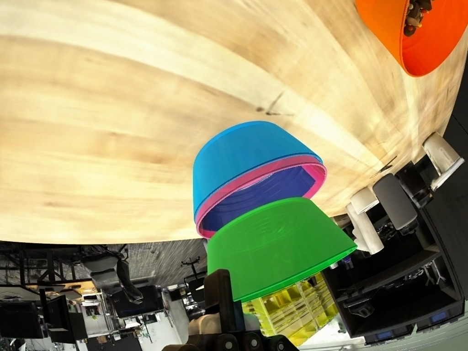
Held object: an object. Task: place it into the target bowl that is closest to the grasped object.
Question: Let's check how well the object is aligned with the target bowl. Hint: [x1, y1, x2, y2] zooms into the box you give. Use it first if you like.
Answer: [100, 80, 370, 350]
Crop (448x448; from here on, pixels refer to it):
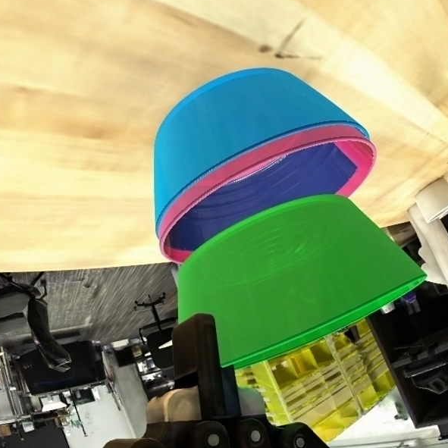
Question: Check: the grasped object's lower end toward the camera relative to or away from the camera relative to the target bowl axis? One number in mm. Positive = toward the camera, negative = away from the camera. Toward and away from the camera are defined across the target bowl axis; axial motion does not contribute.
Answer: 0
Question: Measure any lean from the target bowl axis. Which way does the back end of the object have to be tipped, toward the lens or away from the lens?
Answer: Away from the lens
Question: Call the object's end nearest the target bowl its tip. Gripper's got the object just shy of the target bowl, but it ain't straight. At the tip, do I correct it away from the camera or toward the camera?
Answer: Toward
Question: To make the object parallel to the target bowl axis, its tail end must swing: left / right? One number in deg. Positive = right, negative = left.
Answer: 1
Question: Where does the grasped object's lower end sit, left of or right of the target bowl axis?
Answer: Left
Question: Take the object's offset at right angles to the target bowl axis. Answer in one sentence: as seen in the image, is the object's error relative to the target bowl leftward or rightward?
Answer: Its error is leftward.
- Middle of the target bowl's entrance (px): (274, 213)
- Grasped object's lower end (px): (269, 247)
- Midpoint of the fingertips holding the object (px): (197, 321)
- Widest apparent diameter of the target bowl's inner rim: 231 px
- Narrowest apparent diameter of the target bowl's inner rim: 76 px
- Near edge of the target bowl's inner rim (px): (256, 166)
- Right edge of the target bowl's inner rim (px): (373, 163)
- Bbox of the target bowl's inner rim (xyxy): [164, 141, 374, 263]
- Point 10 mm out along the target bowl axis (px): (283, 230)
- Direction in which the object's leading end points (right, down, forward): [-0.32, -0.76, 0.57]
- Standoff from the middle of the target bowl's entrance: 14 mm
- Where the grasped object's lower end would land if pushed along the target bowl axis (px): (257, 221)
